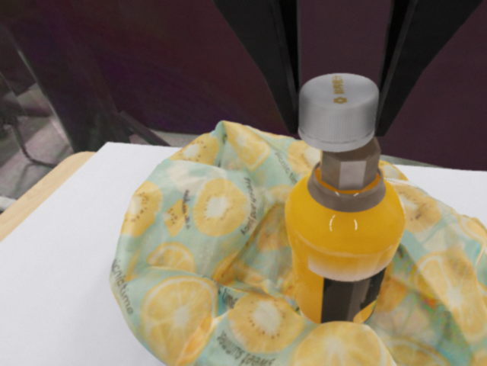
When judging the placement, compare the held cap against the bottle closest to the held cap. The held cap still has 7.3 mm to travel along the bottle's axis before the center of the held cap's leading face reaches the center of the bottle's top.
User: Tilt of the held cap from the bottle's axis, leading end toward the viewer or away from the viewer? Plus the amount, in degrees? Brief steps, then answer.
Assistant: If it were straight, the held cap would be seen about 58° from end-on
It's seen about 57° from end-on
Its top leans 58 - 57 = 1° toward the viewer, so its leading end points away from the viewer
Answer: Away, 1°
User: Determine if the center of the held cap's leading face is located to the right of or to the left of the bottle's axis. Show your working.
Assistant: Leading end at [335, 130], bottle at [349, 144]
Gap along the axis ≈ 7.3 mm
Pushed straight on, it lands at [334, 144]
Its miss has a component of 15.6 px to the left
Scale that way ≈ 2.37 px/mm
Offset = 15.6 / 2.37 = 6.6 mm
Answer: Left
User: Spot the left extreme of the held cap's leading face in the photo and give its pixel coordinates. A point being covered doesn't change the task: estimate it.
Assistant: [298, 128]
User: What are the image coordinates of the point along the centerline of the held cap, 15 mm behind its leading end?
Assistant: [337, 98]
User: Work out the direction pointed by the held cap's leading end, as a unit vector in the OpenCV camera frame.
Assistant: [0.13, 0.74, 0.66]
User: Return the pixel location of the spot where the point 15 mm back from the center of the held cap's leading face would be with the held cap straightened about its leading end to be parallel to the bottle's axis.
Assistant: [337, 97]
